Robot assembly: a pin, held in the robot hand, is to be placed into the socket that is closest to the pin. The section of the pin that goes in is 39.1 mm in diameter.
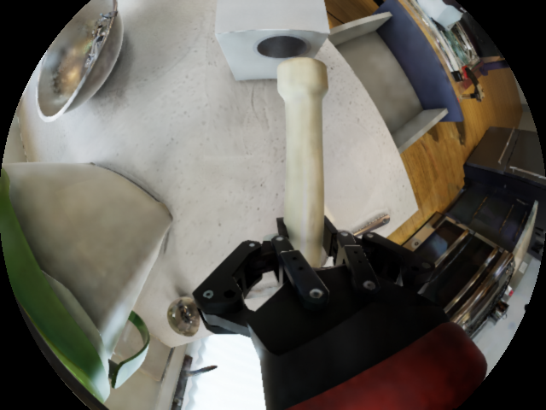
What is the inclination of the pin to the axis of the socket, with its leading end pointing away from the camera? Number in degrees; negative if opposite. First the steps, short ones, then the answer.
If it were straight, the pin would be seen about 66° from end-on
It's seen about 66° from end-on
Its tail end leans 66 - 66 = 0°
Answer: 0
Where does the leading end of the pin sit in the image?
[301, 66]
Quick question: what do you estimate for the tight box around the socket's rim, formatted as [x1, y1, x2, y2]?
[256, 35, 307, 58]
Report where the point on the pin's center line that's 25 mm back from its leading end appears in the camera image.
[303, 94]
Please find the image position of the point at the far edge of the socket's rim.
[283, 58]
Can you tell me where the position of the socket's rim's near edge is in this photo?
[279, 35]
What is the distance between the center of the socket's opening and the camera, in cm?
16.8 cm
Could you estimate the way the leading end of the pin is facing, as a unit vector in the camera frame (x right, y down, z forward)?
[-0.03, -0.95, -0.30]
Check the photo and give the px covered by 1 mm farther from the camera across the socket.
0.6
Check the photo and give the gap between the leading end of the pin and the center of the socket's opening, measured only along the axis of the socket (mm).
17.6
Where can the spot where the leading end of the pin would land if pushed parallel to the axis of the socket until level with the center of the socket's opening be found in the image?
[300, 48]
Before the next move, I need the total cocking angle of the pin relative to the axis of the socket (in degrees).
1
